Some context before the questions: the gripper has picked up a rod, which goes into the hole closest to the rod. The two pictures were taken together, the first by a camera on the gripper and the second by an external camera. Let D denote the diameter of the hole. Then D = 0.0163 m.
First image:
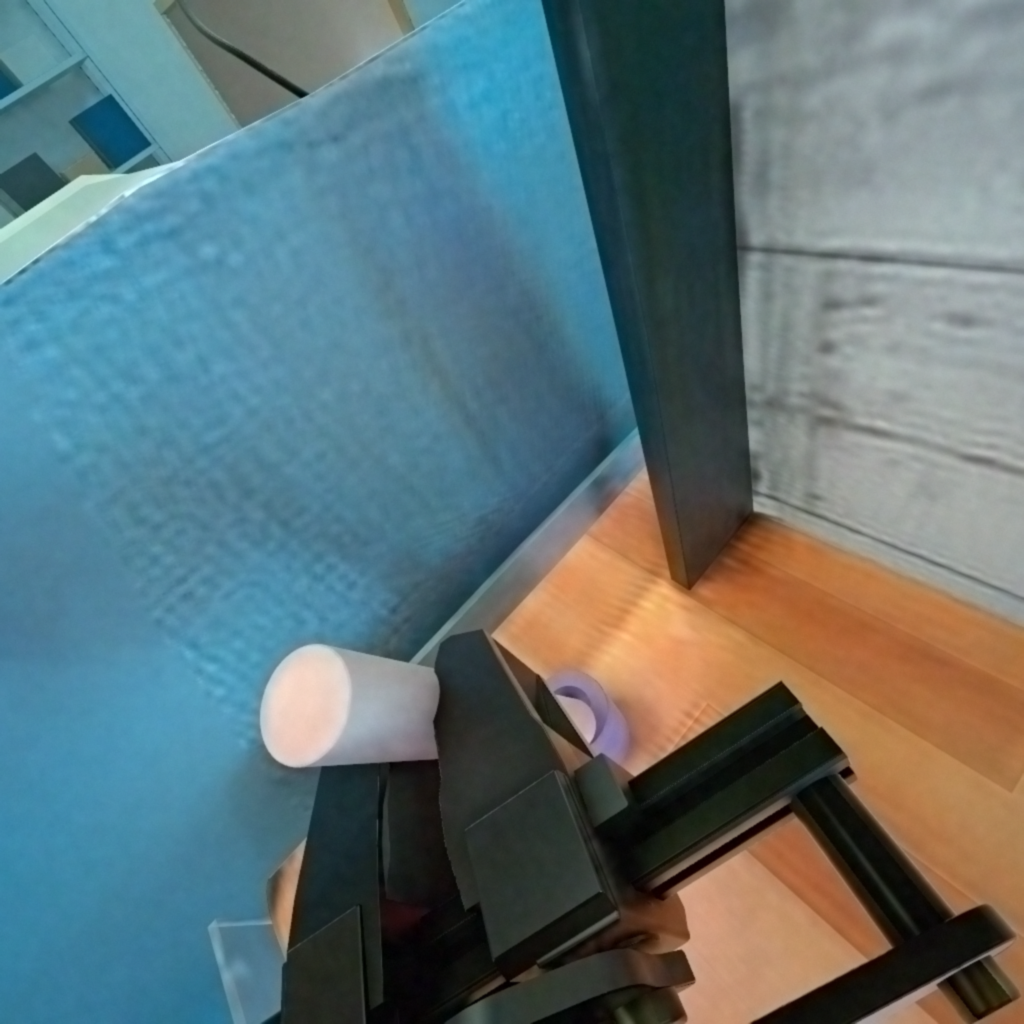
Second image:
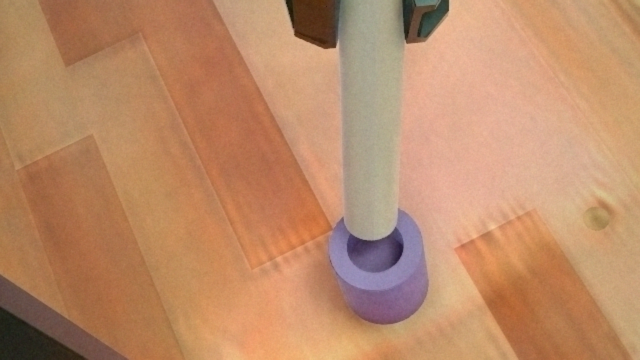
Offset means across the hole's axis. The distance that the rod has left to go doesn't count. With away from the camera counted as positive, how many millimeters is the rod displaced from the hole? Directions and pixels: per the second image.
6.4 mm
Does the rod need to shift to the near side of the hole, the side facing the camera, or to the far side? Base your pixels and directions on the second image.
near
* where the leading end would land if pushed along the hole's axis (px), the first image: (576,727)
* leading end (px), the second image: (370,219)
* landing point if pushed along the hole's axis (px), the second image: (372,225)
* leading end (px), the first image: (572,724)
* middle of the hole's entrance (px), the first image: (567,710)
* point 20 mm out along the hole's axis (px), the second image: (367,217)
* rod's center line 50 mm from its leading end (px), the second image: (371,97)
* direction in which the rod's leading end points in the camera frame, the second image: [0.04, 0.63, 0.78]
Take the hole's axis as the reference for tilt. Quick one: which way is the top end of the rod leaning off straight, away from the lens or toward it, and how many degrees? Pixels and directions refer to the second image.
Away from the lens, 11°
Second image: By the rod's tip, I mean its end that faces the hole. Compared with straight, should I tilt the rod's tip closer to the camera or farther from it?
Farther from the camera.
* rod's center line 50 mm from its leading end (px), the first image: (508,719)
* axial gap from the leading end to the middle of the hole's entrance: 4.3 mm
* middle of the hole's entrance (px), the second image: (375,245)
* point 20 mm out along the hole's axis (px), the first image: (547,690)
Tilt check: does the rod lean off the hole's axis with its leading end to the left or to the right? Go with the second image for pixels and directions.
left
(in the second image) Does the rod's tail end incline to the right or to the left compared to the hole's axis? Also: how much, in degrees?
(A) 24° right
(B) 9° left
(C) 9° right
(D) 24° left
C
